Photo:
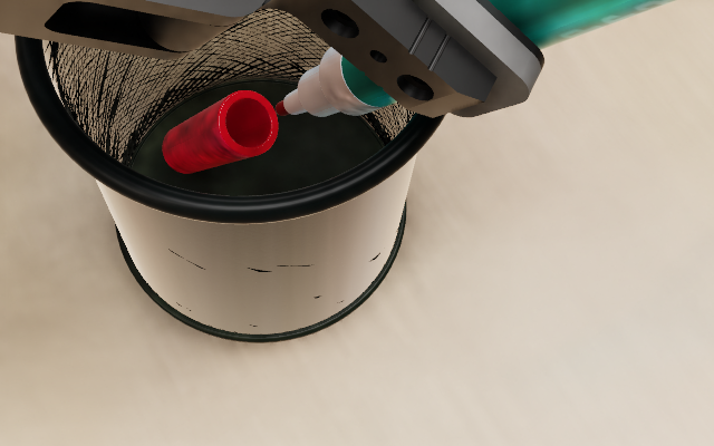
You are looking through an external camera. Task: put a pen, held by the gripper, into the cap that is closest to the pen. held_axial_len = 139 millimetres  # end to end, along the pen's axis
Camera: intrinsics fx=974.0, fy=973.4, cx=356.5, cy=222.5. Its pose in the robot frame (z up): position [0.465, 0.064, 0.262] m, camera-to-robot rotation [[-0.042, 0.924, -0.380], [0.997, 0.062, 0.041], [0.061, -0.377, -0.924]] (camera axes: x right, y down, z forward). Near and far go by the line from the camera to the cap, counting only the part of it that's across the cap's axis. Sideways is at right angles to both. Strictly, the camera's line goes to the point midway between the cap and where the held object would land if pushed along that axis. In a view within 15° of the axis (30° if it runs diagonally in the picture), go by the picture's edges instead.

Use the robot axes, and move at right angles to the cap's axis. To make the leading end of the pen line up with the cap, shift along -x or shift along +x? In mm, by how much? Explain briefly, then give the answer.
Move down in the image ≈ 0.0 mm, along [0.78, 0.44, -0.45]
Move farther from the camera ≈ -3.3 mm, along [-0.59, 0.76, -0.28]
x: 0.0 × 0.78 + -3.3 × -0.59 = 1.9 mm
=> +x, 1.9 mm
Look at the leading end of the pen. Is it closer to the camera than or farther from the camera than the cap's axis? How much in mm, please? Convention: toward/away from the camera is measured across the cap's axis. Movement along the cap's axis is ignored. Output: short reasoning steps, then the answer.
Leading end at [279, 109], cap at [248, 122]
Gap along the axis ≈ 11.1 mm
Pushed straight in, it lands at [259, 118]
Its miss has a component of 11.7 px farther from the camera
Scale that way ≈ 3.53 px/mm
Offset = 11.7 / 3.53 = 3.3 mm
=> farther, 3.3 mm
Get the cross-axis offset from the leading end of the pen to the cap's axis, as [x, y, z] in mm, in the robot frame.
[2.0, -2.5, 0.9]
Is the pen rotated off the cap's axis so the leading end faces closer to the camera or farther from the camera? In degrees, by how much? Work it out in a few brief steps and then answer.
If it were straight, the pen would be seen about 29° from end-on
It's seen about 29° from end-on
Its back end leans 29 - 29 = 0°
=> 0°
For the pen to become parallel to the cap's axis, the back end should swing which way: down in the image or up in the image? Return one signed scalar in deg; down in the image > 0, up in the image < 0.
0
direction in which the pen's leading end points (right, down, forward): [-0.51, 0.09, 0.86]
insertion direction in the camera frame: [-0.52, 0.09, 0.85]
